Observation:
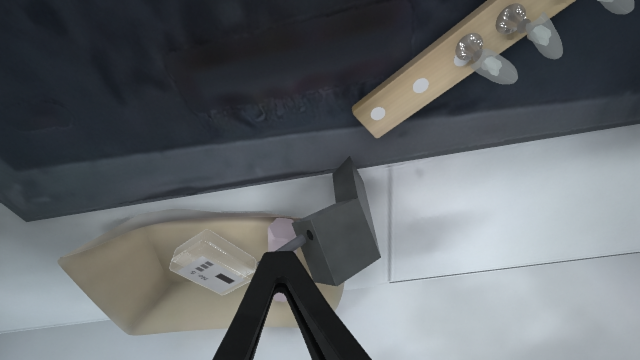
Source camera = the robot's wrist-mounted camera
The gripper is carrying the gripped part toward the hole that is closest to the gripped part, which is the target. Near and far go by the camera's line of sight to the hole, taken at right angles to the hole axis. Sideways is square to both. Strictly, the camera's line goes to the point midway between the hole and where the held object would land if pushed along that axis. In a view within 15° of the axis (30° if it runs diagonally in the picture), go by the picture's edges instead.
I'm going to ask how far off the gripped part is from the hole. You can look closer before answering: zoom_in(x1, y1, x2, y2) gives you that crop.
zoom_in(230, 190, 330, 290)
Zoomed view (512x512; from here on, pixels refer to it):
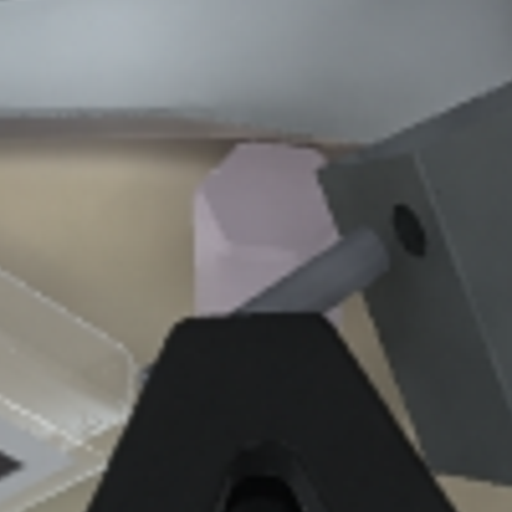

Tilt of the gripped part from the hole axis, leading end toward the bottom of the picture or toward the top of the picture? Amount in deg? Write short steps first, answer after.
Leading end at [374, 248]
10 mm back along its center line: [296, 300]
If it were straight, that would be at [291, 290]
The difference has a component of 11.8 px toward the bottom of the picture
At about 10.43 px/mm, that's 11.8 / 10.43 = 1.1 mm
Its tail end leans asin(1.1 / 10) = 6° that way, so its leading end points toward the top of the picture
Answer: Up, 6 deg

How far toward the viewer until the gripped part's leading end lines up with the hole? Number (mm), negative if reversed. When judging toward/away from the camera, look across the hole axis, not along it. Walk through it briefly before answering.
Leading end at [374, 248], hole at [409, 230]
Gap along the axis ≈ 2.1 mm
Pushed straight in, it lands at [391, 239]
Its miss has a component of 19.5 px away from the viewer
Scale that way ≈ 4.54 px/mm
Offset = 19.5 / 4.54 = 4.3 mm
Answer: 4.3
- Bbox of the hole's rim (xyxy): [391, 203, 426, 258]
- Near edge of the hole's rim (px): [421, 224]
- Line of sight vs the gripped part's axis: 64 deg
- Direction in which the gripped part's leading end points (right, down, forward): [0.72, -0.39, 0.57]
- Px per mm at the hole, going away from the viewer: 4.6
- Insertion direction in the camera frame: [0.78, -0.30, 0.55]
